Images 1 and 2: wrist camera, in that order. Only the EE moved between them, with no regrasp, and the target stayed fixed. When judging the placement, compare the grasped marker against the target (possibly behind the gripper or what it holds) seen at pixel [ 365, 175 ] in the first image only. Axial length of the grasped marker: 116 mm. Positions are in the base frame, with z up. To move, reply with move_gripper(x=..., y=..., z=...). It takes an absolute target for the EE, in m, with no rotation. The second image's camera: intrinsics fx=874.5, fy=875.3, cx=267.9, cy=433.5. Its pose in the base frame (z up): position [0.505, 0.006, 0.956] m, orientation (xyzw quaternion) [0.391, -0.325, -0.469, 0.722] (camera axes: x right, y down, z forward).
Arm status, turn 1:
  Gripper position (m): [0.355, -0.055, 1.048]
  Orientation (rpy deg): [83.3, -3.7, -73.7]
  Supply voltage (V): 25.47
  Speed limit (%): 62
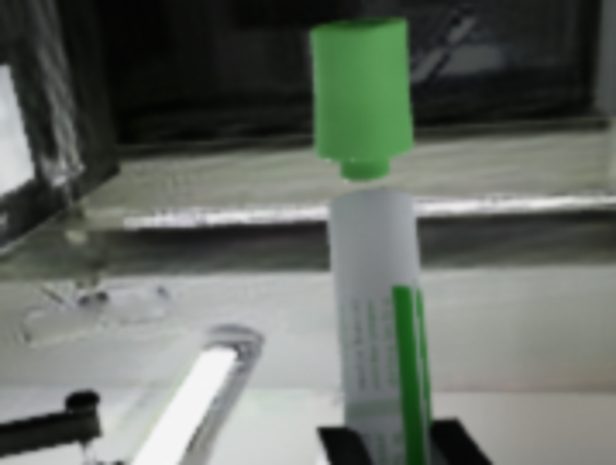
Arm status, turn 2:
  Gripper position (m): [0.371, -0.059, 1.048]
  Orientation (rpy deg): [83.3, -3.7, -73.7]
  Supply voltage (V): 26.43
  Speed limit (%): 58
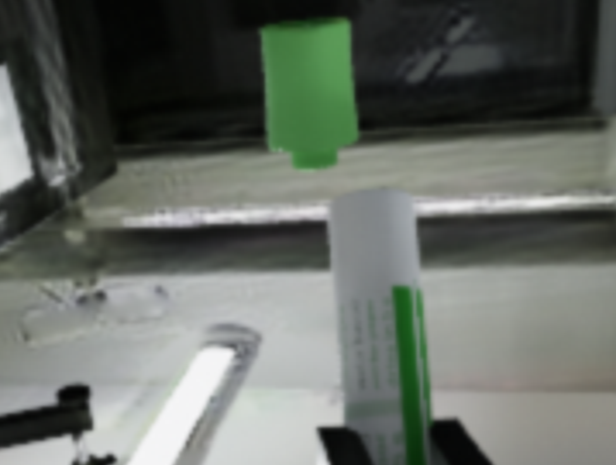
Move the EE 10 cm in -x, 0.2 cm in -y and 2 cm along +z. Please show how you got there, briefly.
Now at [0.371, -0.059, 1.048]
Move by [-0.100, -0.002, 0.020]
x: 0.371 - 0.100 = 0.271
y: -0.059 - 0.002 = -0.061
z: 1.048 + 0.020 = 1.068
So: move_gripper(x=0.271, y=-0.061, z=1.068)
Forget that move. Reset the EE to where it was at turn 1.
move_gripper(x=0.355, y=-0.055, z=1.048)
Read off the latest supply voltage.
26.43 V
